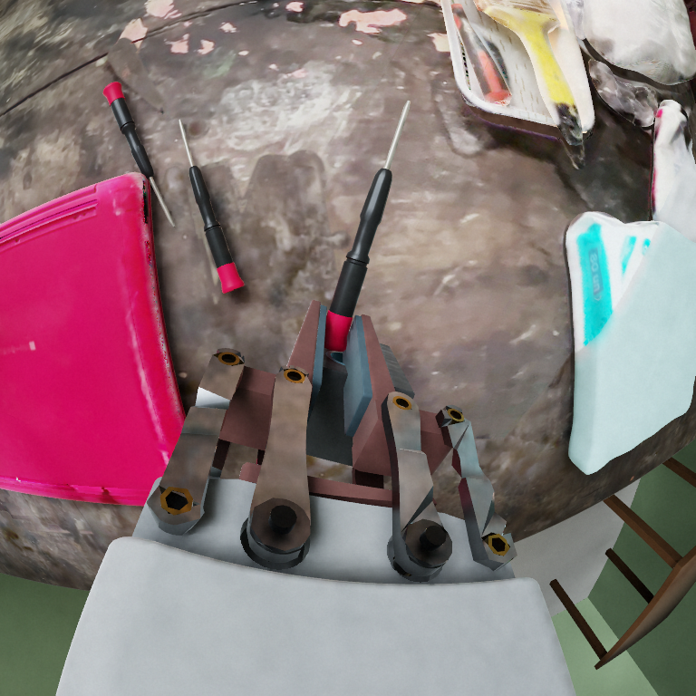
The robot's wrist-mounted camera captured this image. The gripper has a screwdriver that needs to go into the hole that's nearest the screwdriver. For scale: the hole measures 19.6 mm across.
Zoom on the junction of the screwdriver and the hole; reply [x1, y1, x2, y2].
[220, 180, 410, 370]
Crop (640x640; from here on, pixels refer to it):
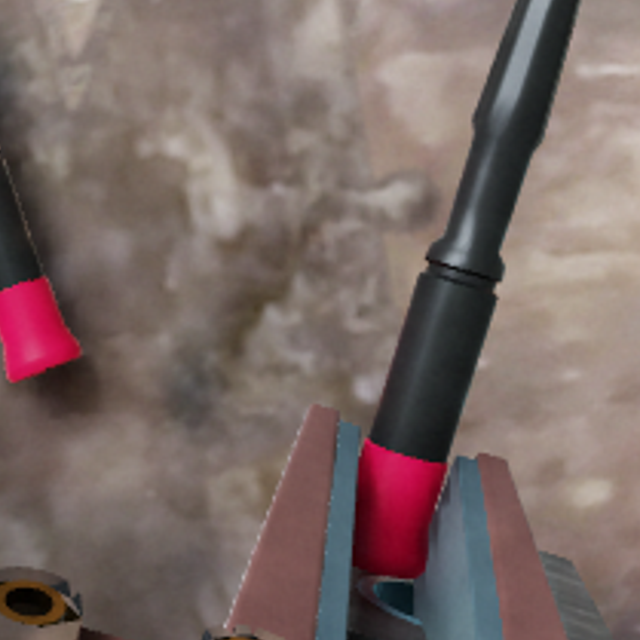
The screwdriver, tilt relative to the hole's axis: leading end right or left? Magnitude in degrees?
1 deg left
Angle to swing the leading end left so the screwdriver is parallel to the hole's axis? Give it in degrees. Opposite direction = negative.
-1
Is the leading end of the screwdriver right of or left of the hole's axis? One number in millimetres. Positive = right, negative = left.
-10.7
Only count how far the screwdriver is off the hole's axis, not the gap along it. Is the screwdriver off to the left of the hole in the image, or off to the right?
It's off to the left.
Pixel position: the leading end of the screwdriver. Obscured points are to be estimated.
(373, 560)
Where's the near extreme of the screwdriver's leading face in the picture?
(367, 572)
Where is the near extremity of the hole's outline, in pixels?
(438, 626)
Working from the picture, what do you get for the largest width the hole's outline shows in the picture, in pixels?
143
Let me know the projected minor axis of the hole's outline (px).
36
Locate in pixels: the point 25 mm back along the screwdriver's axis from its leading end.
(427, 385)
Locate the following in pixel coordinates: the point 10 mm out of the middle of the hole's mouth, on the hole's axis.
(462, 539)
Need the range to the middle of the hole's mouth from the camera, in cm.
15.8 cm
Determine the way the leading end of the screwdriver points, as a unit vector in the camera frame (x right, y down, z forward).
[-0.29, 0.93, 0.23]
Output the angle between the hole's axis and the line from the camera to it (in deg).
76
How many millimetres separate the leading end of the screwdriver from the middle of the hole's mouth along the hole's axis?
3.7 mm
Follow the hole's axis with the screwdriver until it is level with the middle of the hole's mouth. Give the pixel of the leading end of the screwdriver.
(366, 585)
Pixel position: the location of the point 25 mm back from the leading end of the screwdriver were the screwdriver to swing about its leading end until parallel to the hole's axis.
(425, 384)
